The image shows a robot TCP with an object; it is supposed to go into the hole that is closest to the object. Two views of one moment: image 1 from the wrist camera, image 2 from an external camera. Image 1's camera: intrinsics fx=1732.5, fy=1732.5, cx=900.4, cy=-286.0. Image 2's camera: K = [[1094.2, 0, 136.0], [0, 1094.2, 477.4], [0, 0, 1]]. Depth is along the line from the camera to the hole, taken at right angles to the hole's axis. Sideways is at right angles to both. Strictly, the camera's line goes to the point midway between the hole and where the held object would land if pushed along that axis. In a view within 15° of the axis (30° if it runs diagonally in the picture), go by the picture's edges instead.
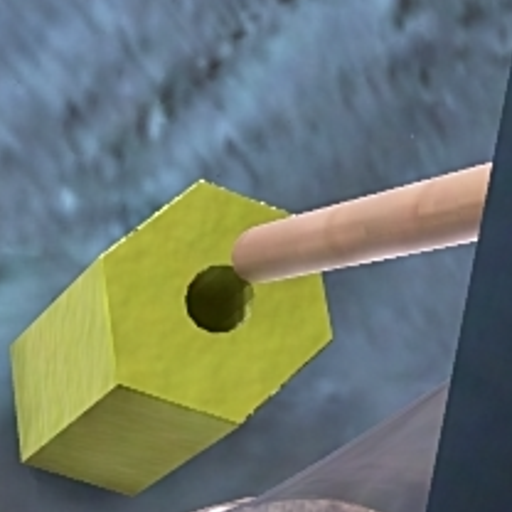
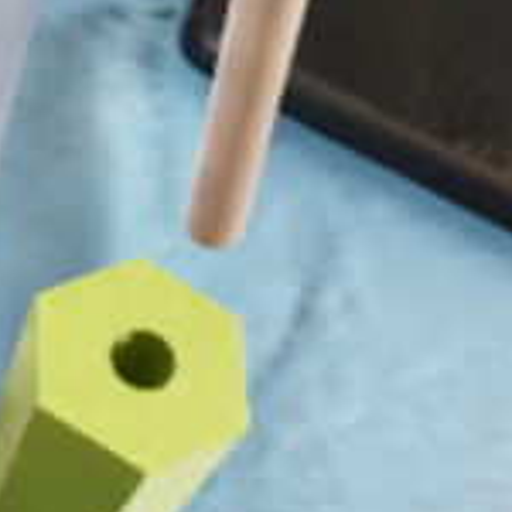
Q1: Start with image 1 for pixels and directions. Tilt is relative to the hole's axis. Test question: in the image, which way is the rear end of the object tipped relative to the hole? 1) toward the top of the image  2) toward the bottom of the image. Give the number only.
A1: 2
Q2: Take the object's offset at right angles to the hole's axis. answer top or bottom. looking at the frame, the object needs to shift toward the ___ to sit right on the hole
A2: top
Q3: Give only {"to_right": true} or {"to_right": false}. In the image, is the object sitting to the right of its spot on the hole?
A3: {"to_right": false}
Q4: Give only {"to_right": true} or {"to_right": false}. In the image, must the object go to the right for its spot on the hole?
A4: {"to_right": true}
